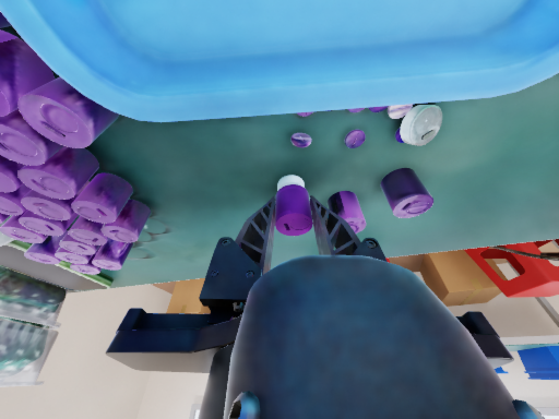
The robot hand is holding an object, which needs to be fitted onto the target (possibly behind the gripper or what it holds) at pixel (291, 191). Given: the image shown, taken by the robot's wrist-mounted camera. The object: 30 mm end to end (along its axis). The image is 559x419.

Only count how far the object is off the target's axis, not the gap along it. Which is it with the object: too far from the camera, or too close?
Too far from the camera, 2.5 mm.

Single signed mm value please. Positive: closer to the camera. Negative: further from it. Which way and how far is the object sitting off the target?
-2.5
